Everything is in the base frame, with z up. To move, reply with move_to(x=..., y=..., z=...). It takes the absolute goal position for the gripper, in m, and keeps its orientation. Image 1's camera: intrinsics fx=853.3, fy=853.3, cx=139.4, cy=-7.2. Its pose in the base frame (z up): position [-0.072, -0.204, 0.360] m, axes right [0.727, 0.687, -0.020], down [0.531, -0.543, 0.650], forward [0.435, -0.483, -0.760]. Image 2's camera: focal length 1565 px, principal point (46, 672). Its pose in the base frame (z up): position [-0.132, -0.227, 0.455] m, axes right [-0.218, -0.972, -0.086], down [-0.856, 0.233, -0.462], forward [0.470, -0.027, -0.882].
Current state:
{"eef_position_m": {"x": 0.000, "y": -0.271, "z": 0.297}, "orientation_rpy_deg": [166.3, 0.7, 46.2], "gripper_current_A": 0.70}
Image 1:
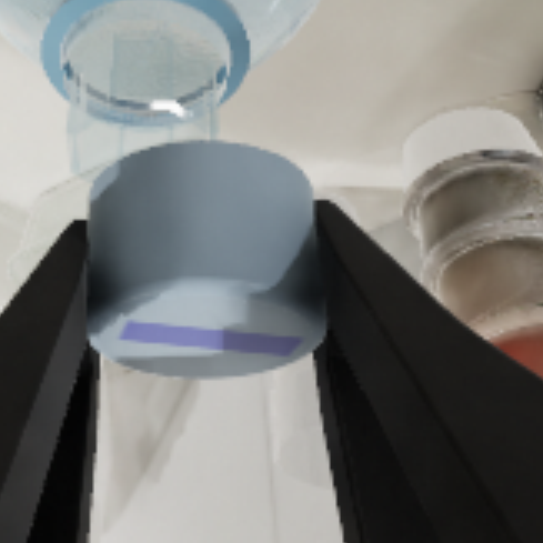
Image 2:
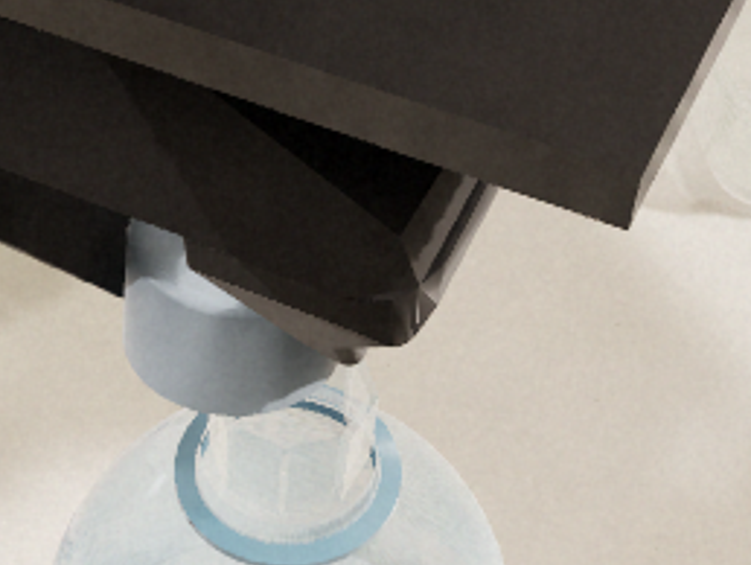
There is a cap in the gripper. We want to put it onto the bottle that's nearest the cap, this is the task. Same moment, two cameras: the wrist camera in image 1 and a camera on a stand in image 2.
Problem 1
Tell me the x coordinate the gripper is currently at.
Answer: 0.000

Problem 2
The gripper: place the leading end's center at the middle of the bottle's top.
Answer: move_to(x=-0.003, y=-0.279, z=0.286)
